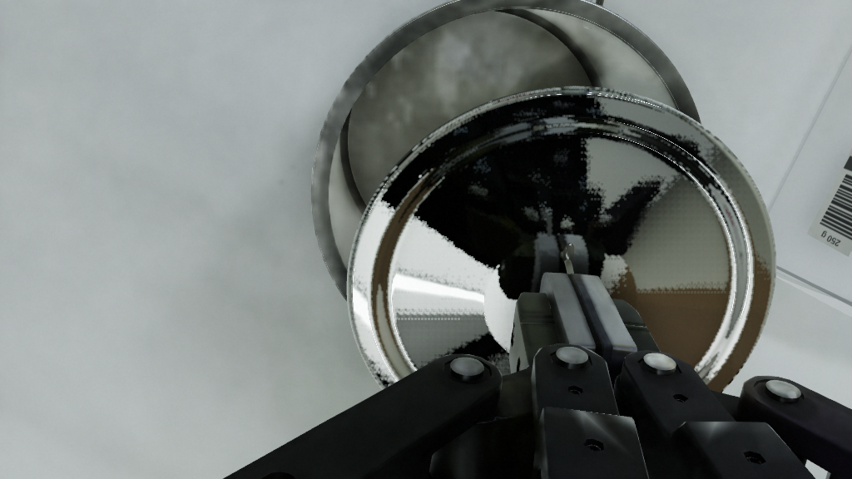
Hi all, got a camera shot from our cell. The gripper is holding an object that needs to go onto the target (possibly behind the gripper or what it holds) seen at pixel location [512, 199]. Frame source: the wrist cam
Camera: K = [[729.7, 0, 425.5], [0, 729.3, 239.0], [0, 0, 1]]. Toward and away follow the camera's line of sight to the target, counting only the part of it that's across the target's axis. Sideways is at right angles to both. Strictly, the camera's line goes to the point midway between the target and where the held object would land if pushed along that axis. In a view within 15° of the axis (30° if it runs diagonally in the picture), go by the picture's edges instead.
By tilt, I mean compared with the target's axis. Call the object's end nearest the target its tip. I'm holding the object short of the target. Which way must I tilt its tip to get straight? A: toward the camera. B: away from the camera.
B
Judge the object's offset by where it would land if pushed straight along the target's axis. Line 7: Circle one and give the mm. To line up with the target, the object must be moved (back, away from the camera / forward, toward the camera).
Forward, toward the camera, 23.1 mm
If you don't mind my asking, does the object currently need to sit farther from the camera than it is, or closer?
closer
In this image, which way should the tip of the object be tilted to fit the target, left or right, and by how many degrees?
Left, 7.1 degrees
